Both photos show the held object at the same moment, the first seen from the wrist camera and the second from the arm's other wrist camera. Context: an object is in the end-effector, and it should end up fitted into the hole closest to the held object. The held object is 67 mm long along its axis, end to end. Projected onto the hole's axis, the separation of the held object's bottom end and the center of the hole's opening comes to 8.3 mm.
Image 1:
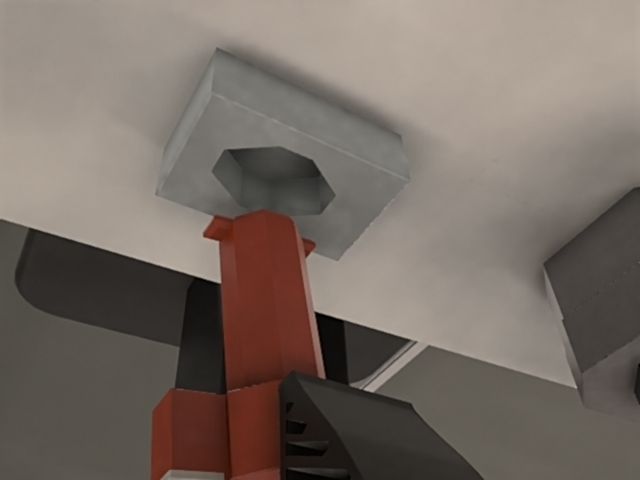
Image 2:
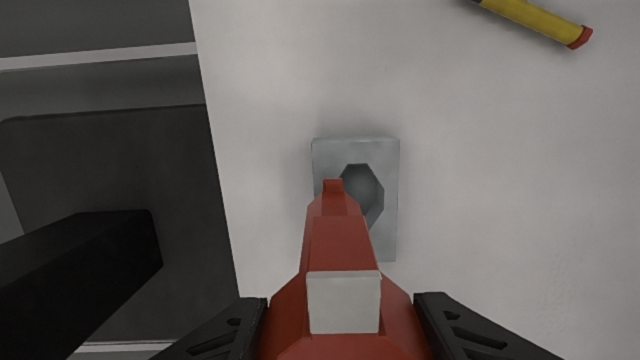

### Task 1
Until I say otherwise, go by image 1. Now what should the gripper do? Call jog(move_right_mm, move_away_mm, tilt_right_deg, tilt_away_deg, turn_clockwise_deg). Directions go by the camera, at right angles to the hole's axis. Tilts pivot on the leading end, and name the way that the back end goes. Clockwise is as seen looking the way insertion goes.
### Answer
jog(3.6, -10.0, -6, -3, 0)
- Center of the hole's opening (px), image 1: [275, 183]
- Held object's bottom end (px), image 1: [260, 233]
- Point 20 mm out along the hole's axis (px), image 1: [274, 240]
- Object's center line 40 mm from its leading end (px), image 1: [275, 370]
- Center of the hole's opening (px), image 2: [357, 200]
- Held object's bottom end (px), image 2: [333, 210]
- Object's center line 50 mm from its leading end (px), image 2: [339, 315]
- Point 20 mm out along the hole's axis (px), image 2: [363, 218]
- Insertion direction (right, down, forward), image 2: [0.02, -0.26, 0.97]
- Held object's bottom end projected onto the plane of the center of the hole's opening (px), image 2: [332, 203]
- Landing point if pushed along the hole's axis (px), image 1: [260, 211]
